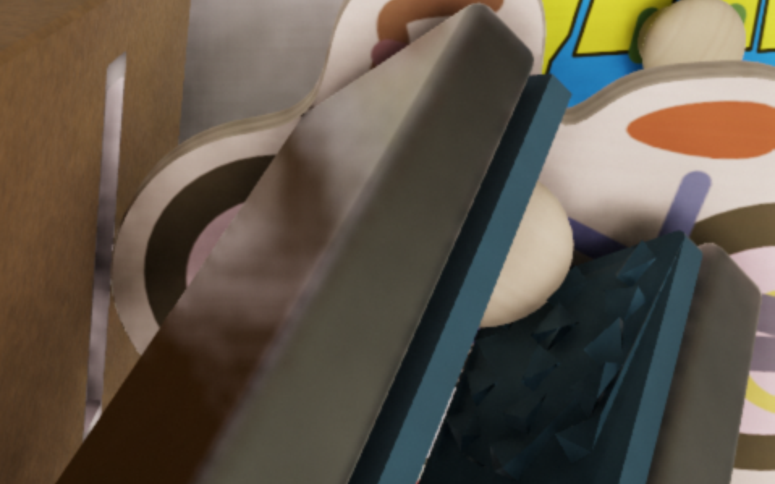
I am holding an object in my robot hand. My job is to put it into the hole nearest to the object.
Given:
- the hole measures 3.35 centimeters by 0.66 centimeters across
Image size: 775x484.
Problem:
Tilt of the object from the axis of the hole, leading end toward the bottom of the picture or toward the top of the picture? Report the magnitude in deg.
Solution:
Up, 0.9°
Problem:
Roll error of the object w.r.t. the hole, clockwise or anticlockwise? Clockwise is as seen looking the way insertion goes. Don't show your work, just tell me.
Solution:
Anticlockwise
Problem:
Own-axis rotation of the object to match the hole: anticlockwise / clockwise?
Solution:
Clockwise
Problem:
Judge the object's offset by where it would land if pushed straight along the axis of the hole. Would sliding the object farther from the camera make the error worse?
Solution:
No
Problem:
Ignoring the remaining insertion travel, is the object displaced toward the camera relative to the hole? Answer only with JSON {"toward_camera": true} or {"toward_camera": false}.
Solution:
{"toward_camera": true}
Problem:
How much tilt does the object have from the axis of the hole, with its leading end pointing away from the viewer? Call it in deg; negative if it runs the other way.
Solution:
-0.8
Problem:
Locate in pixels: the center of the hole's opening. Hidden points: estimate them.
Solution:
(103, 259)
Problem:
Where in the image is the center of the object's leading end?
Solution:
(113, 257)
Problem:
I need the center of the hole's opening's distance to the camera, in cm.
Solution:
10.6 cm
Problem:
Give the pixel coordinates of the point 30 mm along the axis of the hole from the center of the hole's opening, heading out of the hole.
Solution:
(435, 309)
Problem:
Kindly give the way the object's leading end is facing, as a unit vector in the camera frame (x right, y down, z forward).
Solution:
[-0.98, -0.16, 0.16]
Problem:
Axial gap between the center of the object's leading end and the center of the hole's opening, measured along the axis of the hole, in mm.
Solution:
1 mm
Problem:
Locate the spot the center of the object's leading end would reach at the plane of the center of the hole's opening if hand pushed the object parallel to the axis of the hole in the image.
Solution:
(100, 255)
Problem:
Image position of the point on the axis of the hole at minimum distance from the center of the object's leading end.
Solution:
(117, 261)
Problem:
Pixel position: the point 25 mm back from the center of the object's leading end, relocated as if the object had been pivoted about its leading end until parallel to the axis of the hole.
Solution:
(394, 299)
